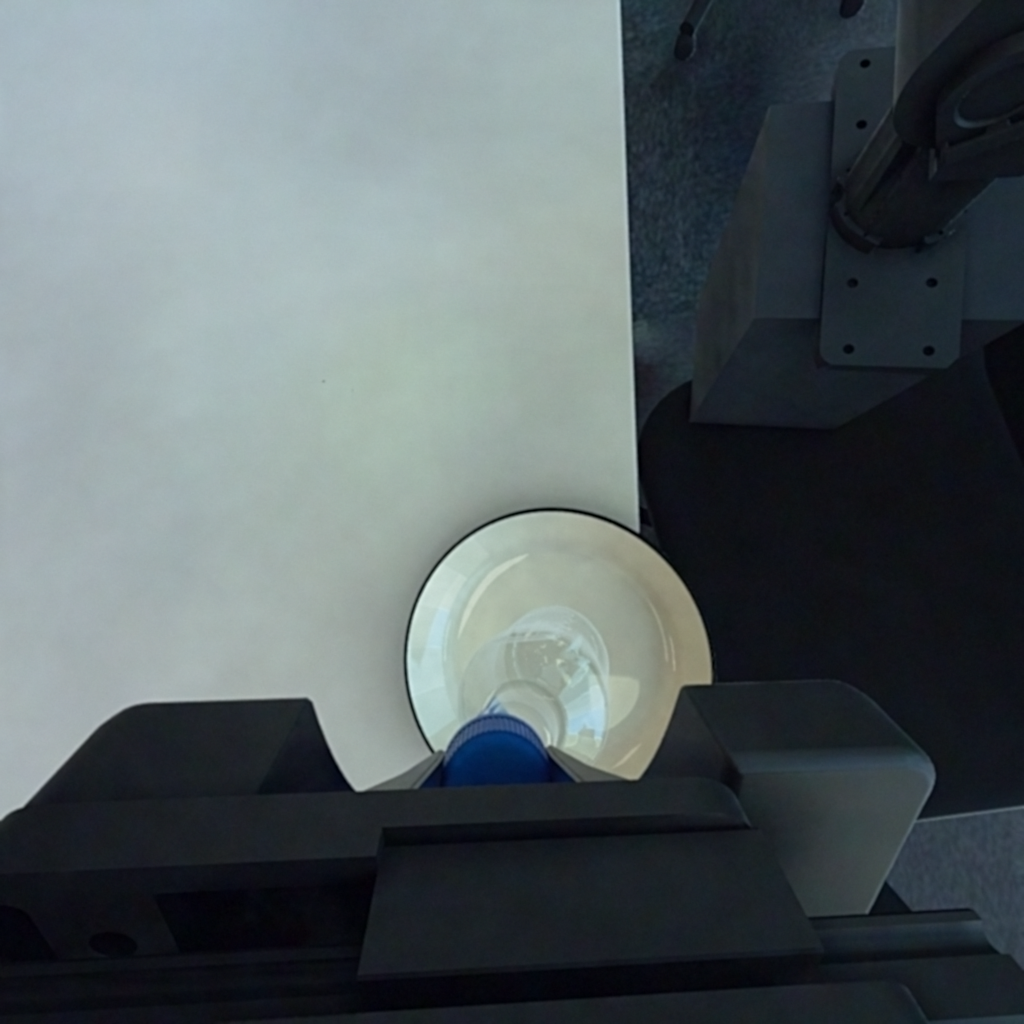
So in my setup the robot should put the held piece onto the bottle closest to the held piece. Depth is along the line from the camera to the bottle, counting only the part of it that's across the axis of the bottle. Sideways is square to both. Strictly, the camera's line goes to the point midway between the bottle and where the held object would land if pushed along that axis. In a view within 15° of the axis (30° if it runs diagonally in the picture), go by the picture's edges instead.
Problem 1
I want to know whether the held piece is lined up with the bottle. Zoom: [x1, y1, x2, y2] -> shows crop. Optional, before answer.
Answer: [370, 650, 590, 870]
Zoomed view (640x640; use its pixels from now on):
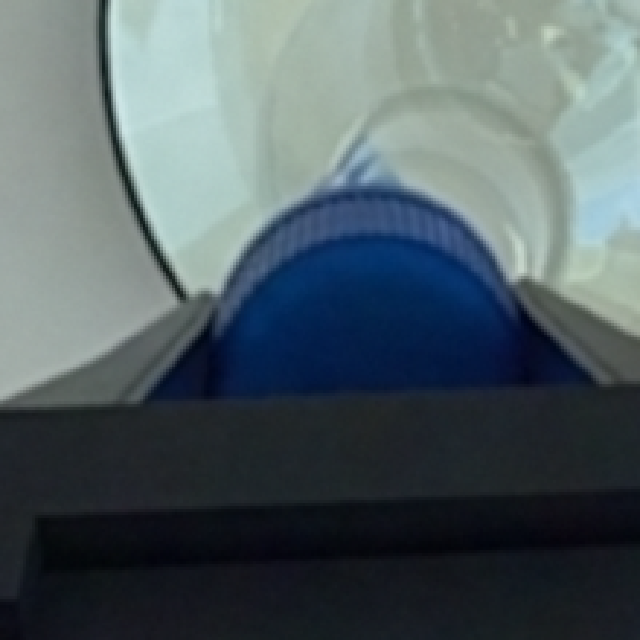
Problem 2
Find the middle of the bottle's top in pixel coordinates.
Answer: (417, 270)
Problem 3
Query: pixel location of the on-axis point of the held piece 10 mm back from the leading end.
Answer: (367, 384)
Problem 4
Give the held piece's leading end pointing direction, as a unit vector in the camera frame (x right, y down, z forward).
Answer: [-0.05, 0.12, 0.99]
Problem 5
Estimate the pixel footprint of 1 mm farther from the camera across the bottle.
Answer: 8.8
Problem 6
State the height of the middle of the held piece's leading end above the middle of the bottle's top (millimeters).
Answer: 14 mm
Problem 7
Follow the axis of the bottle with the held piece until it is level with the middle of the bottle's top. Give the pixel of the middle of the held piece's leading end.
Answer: (393, 286)
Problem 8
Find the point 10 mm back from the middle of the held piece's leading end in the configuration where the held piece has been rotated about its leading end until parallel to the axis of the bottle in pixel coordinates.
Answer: (342, 385)
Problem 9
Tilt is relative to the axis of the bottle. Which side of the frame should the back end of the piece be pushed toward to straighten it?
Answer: Left
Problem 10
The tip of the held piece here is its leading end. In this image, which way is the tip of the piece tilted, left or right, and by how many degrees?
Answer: Left, 12 degrees
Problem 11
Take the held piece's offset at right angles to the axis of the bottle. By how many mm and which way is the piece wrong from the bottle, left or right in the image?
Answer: 1 mm left
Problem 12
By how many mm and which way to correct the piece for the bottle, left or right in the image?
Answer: 1 mm right
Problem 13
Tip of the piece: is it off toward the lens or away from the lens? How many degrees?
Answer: Away from the lens, 8°
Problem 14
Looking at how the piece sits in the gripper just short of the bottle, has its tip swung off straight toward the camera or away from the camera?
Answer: Its tip has swung 8° away from the camera.
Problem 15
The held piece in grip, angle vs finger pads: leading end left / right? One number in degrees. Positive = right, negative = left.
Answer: 0
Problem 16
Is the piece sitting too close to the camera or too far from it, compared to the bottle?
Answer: Too far
